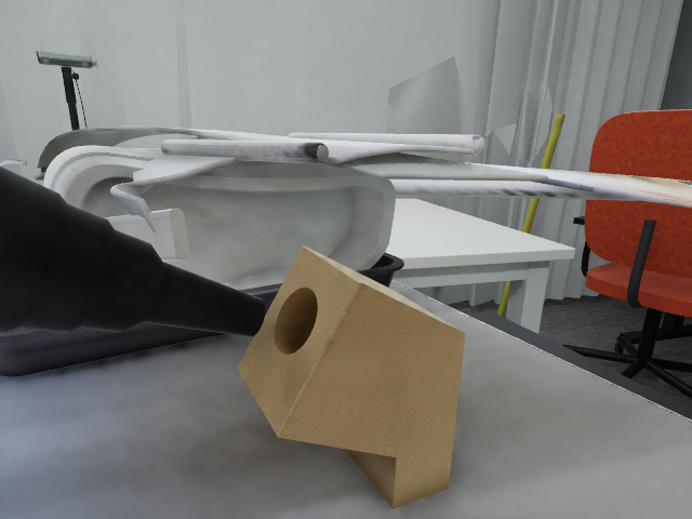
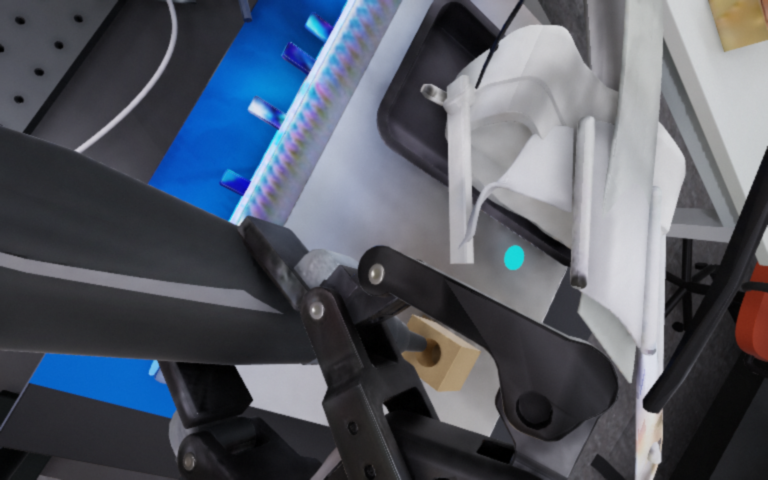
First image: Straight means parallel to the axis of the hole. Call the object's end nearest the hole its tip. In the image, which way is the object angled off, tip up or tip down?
Tip up
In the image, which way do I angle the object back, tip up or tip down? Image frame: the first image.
Tip down
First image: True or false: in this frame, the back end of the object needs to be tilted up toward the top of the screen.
True
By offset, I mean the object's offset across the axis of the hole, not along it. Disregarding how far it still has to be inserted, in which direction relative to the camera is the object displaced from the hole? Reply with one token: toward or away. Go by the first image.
away
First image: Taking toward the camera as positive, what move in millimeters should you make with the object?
4.1 mm
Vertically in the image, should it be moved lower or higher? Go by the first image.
Higher
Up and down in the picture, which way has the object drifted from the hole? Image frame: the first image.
Down
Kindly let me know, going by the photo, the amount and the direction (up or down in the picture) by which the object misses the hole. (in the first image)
Down, 2.8 mm
